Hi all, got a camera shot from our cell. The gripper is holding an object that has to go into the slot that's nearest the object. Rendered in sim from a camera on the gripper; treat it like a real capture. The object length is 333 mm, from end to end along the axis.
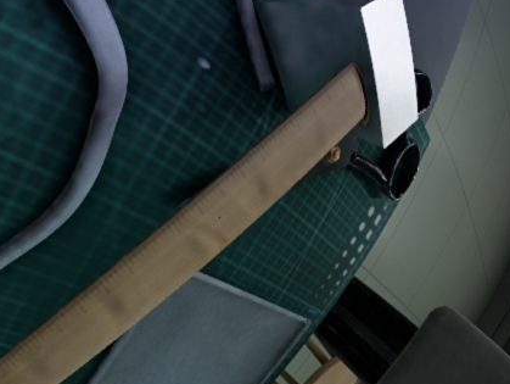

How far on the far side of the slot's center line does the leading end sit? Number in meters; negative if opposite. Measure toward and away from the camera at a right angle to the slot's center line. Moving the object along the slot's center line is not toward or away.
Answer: -0.0111

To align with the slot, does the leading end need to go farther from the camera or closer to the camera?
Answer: farther

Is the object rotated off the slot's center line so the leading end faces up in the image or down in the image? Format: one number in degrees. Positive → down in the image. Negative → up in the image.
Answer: -5

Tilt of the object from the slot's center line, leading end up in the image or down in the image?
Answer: up
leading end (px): [359, 90]
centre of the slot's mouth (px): [363, 95]
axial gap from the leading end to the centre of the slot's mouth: 0.0101 m
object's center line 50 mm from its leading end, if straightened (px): [281, 147]
